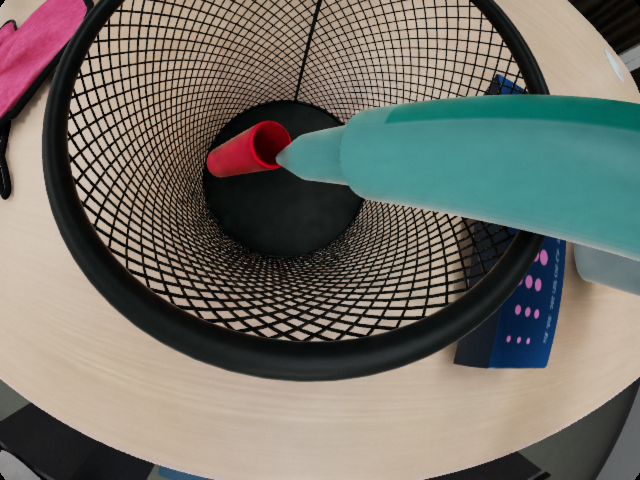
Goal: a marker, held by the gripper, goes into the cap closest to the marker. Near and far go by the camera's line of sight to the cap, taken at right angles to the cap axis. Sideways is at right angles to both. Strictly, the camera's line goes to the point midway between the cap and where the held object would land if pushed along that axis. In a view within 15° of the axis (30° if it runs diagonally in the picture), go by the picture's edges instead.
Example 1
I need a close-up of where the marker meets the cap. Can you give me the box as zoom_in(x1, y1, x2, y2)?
zoom_in(200, 50, 410, 260)
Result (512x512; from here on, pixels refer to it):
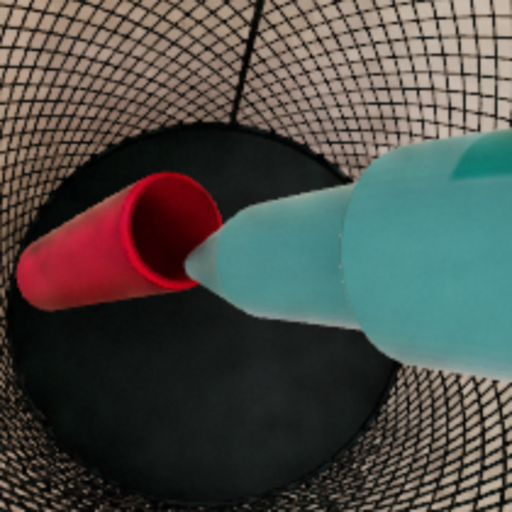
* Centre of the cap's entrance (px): (176, 229)
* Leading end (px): (195, 265)
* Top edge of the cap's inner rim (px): (163, 180)
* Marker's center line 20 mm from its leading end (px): (298, 258)
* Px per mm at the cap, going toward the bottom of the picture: 7.4
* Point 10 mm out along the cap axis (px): (222, 215)
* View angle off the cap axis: 35.3°
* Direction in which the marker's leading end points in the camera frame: [-0.58, -0.22, 0.79]
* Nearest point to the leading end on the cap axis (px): (230, 213)
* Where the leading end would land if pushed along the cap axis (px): (143, 278)
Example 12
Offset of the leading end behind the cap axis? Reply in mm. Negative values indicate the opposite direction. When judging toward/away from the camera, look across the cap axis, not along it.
-7.0
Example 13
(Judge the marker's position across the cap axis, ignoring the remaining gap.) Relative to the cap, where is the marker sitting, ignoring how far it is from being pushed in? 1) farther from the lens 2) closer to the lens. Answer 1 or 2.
2
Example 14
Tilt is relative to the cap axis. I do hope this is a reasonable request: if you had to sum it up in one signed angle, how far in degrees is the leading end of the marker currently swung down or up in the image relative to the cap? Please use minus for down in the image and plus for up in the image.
+3.5°
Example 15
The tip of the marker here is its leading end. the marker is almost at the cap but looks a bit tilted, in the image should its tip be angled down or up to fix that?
its tip should be angled down.
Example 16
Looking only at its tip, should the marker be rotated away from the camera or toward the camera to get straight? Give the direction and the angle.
Toward the camera, 9.3°
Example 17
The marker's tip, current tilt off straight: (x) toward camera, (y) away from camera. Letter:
y
